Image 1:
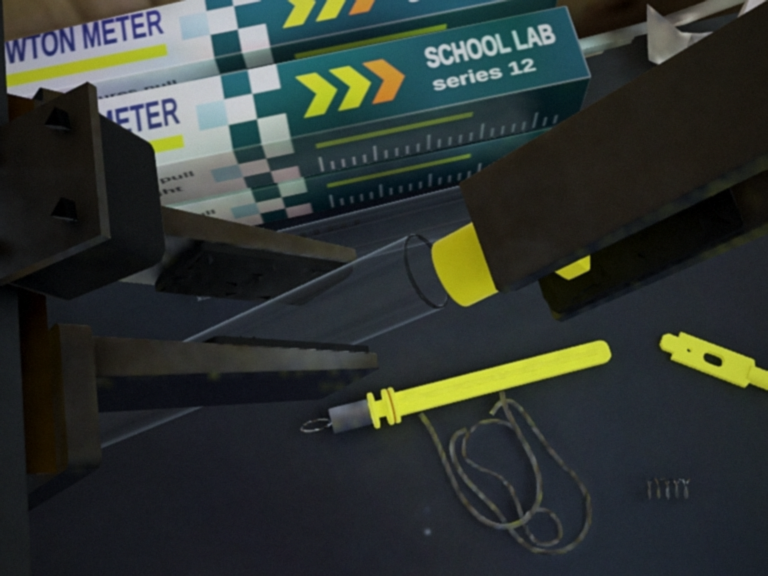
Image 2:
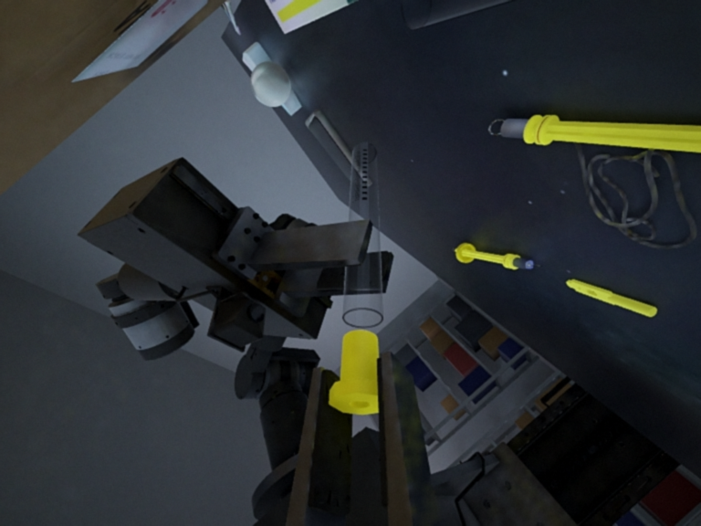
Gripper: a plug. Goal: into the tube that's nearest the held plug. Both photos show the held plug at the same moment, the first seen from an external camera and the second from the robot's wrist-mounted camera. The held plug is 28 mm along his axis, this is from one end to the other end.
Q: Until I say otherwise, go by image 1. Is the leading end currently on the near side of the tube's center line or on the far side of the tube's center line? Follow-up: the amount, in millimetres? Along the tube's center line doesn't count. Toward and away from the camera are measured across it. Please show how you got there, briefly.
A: Image 1: leading end at (450, 274), tube at (428, 270)
Image 2: leading end at (360, 338), tube at (362, 319)
Let g be the gap along the axis, d the offset away from image 1's camera, and s the offset downward in image 1
s ≈ 2.8 mm
In image 1 it looks 4.2 mm out along the axis: 0.9 g + 0.43 d = 4.2
In image 2 it looks 8.8 mm out along the axis: 0.89 g - 0.36 d + 0.3 s = 8.8
Solving: g = 7.0 mm, d = -4.8 mm
Answer: Near side, 4.8 mm
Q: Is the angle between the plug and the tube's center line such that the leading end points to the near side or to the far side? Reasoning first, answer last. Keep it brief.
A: If it were straight, the plug would be seen about 65° from end-on
It's seen about 70° from end-on
Its rear end leans 70 - 65 = 5° to the far side, so its leading end points to the near side
Answer: Near side
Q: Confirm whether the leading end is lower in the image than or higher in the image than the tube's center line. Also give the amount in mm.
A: Lower, 2.8 mm
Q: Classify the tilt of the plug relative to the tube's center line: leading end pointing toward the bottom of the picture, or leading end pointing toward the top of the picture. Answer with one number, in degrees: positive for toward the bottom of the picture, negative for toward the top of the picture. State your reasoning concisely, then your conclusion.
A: Leading end at (450, 274)
10 mm back along its center line: (488, 255)
If it were straight, that would be at (488, 258)
The difference has a component of 2.8 px toward the top of the picture
At about 4.56 px/mm, that's 2.8 / 4.56 = 0.6 mm
Its rear end leans asin(0.6 / 10) = 3° that way, so its leading end points toward the bottom of the picture
Answer: 3
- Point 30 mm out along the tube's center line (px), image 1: (543, 220)
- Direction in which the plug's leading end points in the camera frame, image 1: [-0.81, 0.42, 0.41]
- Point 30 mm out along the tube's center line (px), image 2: (362, 388)
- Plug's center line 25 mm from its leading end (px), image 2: (359, 395)
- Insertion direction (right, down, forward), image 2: [0.04, -0.78, 0.63]
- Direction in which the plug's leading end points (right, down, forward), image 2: [0.03, -0.71, 0.70]
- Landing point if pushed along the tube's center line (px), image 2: (360, 324)
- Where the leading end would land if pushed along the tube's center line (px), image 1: (424, 285)
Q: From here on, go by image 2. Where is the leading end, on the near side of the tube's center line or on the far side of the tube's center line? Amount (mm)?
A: Far side, 5.6 mm
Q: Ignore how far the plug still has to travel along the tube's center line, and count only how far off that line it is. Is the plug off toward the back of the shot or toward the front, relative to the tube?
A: Toward the back
